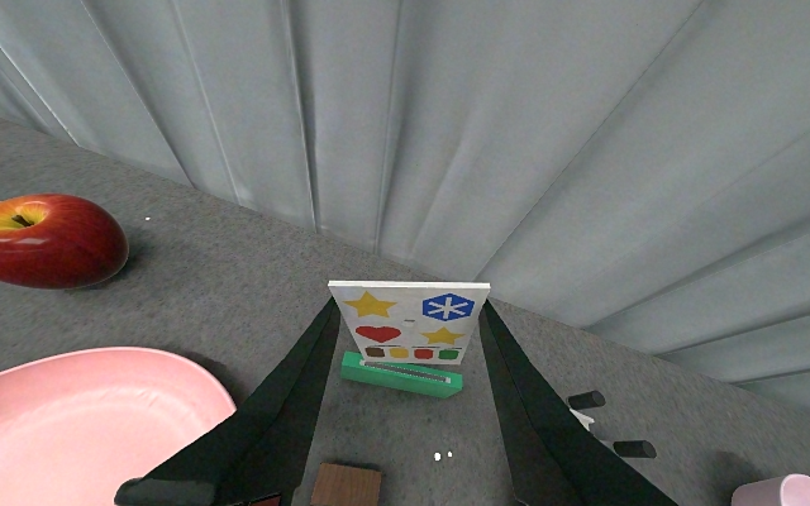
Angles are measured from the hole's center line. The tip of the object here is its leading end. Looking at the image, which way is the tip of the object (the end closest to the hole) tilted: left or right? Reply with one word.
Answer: right
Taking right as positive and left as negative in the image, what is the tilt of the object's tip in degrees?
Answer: 15°
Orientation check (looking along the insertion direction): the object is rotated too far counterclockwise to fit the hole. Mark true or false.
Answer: True
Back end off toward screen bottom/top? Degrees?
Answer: Toward screen top, 2°
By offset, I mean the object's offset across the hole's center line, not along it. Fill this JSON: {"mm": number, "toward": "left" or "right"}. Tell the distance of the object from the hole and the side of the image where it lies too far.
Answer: {"mm": 2.7, "toward": "left"}
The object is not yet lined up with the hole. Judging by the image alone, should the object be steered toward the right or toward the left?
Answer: Toward the right
